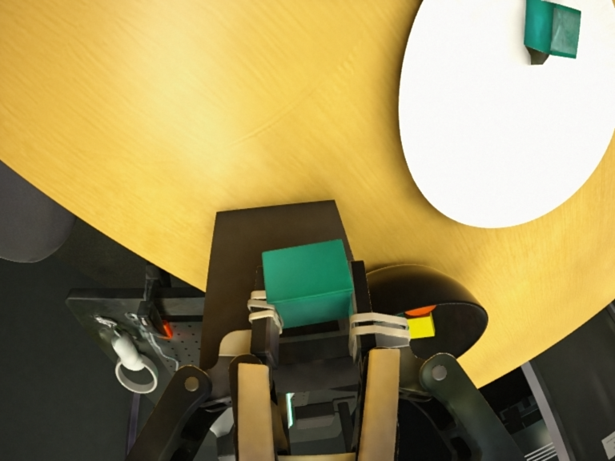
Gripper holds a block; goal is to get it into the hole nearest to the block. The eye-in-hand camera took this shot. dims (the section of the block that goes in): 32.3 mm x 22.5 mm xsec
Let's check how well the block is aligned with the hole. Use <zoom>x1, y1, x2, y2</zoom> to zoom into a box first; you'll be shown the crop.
<zoom>210, 200, 390, 380</zoom>
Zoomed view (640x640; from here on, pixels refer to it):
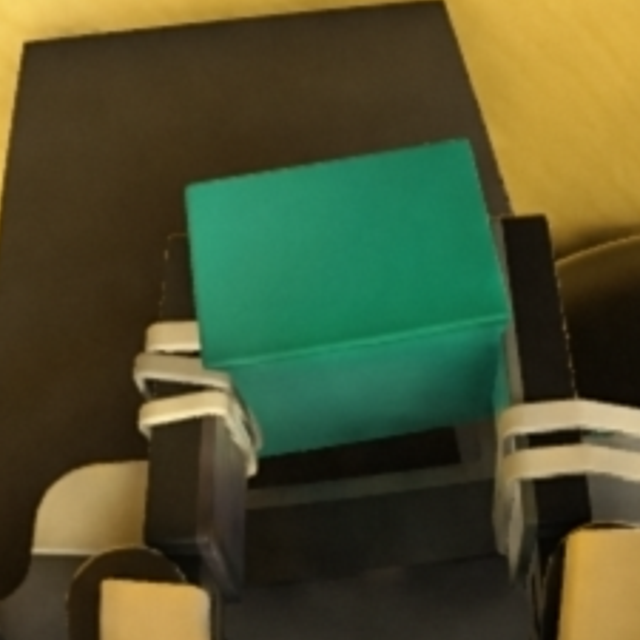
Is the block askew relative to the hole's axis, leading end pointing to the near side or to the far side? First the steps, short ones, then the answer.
If it were straight, the block would be seen about 35° from end-on
It's seen about 21° from end-on
Its rear end leans 35 - 21 = 14° to the near side, so its leading end points to the far side
Answer: far side
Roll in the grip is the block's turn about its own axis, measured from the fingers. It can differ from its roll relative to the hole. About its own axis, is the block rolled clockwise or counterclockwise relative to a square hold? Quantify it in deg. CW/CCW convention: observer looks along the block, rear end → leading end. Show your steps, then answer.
Across its leading end, its midline runs from (241, 380) to (480, 340)
Square in the fingers, that would run from (240, 367) to (482, 352)
So it's rolled about 6° counterclockwise
Answer: 6 degrees counterclockwise
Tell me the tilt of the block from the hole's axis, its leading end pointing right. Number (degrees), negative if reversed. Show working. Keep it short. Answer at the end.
Leading end at (360, 361)
30 mm back along its center line: (342, 265)
If it were straight, that would be at (356, 206)
The difference has a component of 15.9 px left
At about 9.05 px/mm, that's 15.9 / 9.05 = 1.8 mm
Its rear end leans asin(1.8 / 30) = 3° that way, so its leading end points right
Answer: 3
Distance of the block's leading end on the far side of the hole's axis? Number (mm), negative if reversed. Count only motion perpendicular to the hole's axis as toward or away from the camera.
2.3
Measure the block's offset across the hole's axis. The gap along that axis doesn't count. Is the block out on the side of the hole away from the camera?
Yes
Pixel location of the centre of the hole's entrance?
(348, 404)
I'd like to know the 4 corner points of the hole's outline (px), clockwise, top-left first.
(222, 349), (451, 323), (484, 460), (233, 491)
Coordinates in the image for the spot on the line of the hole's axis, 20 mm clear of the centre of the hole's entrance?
(343, 315)
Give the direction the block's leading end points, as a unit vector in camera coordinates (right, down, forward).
[0.08, 0.55, 0.83]
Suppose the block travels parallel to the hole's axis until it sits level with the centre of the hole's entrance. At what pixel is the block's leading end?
(361, 389)
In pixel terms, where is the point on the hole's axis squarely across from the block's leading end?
(346, 375)
